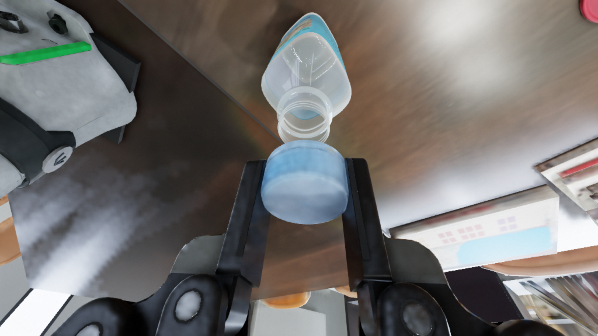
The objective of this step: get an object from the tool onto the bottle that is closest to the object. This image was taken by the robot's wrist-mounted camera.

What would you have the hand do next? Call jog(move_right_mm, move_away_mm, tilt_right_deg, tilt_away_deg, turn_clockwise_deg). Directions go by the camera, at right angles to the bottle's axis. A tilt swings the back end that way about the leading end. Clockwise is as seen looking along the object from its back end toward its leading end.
jog(-2.1, 2.6, 0, -1, 0)
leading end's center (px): (306, 170)
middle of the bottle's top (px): (303, 131)
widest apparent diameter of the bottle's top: 52 px
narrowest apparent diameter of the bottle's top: 43 px
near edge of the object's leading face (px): (308, 138)
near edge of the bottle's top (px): (304, 106)
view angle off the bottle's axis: 35°
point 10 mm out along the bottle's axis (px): (302, 143)
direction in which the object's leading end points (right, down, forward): [0.06, -0.72, 0.69]
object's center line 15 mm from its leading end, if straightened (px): (304, 202)
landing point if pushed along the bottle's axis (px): (307, 127)
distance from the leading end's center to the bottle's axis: 3 mm
